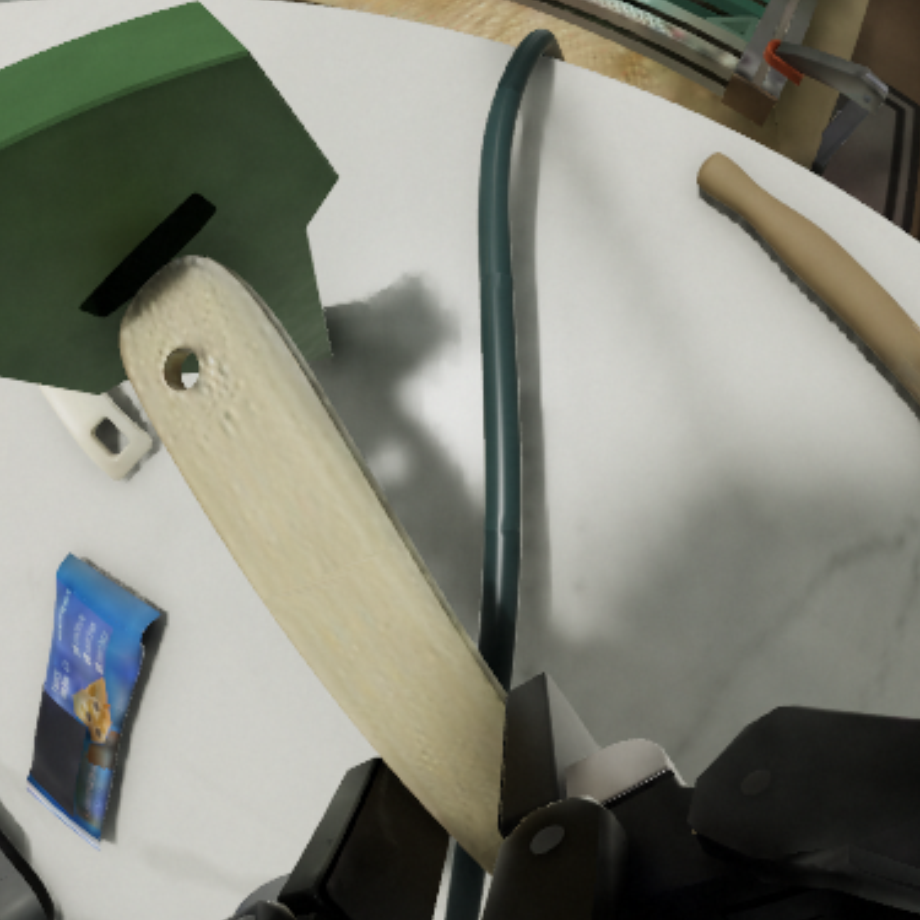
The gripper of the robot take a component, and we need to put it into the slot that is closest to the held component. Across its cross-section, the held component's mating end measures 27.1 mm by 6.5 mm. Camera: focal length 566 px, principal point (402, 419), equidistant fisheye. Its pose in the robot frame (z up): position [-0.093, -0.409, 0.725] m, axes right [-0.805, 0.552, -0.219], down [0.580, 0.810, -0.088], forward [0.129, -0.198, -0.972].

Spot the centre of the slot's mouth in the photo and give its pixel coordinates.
(148, 259)
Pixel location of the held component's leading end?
(158, 279)
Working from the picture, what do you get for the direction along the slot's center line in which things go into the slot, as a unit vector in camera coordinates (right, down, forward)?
[-0.57, -0.79, 0.20]
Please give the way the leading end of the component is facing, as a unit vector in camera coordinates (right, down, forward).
[-0.57, -0.82, 0.10]
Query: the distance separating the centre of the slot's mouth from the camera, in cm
10.3 cm
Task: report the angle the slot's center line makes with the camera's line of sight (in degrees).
51
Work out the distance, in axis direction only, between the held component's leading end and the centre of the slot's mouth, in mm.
2.0
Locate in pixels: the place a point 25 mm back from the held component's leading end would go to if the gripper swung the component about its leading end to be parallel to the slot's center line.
(220, 386)
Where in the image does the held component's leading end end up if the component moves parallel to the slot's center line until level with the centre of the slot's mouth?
(154, 271)
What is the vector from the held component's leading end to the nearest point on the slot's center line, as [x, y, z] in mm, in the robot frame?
[-1.5, 0.0, 3.8]
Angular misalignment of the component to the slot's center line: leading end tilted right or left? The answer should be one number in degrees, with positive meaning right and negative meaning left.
0
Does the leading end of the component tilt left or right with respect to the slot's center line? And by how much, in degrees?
0 degrees
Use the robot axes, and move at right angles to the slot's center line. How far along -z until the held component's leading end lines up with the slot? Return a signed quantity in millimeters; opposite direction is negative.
-3.8
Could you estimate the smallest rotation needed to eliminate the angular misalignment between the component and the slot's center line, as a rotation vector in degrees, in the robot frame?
[6, 0, 2]
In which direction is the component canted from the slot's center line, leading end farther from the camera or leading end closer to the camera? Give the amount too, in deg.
6 degrees closer
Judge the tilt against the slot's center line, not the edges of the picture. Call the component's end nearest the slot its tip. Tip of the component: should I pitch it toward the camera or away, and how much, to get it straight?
Away, 6°
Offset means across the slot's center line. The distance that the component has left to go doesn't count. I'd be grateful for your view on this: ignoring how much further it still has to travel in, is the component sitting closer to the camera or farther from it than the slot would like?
farther
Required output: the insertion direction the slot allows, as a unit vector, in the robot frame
[0.03, -1.00, 0.00]
